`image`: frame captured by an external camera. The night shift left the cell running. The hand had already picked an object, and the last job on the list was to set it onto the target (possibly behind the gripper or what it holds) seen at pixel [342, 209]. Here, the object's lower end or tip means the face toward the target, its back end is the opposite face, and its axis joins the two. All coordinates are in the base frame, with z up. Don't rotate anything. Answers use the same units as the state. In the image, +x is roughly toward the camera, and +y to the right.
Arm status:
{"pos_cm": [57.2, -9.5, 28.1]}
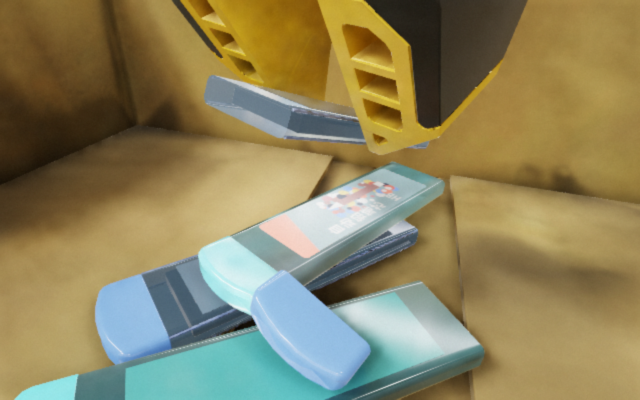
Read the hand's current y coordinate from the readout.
-9.5 cm
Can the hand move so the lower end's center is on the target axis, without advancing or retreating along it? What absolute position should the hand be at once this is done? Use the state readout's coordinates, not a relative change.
[57.8, -9.3, 28.1]
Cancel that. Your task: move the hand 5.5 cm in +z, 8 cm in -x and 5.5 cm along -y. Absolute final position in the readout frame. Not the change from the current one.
[49.2, -15.0, 33.6]
